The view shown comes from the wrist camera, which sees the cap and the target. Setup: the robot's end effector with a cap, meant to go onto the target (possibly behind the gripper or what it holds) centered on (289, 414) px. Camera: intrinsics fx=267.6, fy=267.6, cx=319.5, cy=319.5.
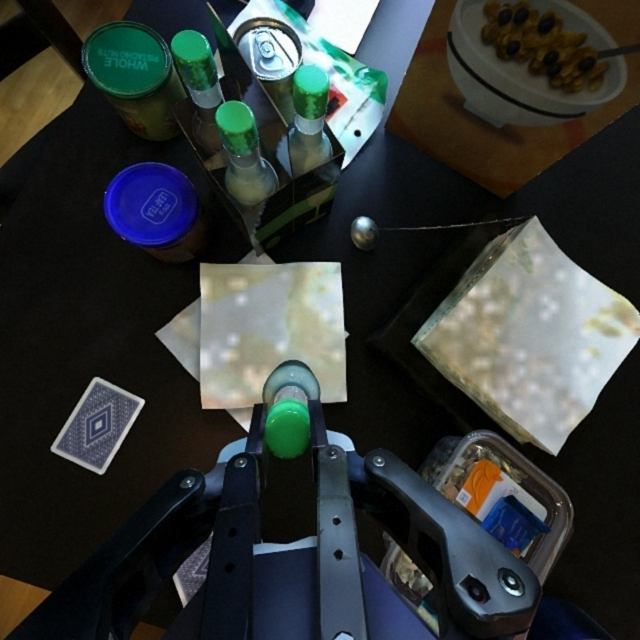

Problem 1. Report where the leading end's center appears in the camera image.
(289, 419)
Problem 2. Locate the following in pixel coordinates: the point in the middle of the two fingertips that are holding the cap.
(288, 415)
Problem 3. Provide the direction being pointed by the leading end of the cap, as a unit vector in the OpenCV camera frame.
[-0.08, -0.03, 1.00]
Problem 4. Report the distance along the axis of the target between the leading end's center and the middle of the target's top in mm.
Unclear from nearly end-on: roughly 0 to 15 mm. A look from the side would help.
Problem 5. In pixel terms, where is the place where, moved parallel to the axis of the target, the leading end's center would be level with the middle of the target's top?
(289, 418)
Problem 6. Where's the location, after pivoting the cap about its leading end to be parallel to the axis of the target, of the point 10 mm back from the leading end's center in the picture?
(289, 424)
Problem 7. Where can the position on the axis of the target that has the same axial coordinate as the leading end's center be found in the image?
(289, 415)
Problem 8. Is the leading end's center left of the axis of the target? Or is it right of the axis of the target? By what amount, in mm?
0.0 mm
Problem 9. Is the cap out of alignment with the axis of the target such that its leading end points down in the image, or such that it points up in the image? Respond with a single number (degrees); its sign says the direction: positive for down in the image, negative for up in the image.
-7
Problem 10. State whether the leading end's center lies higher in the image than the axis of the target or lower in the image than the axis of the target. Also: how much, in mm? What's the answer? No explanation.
2.4 mm lower
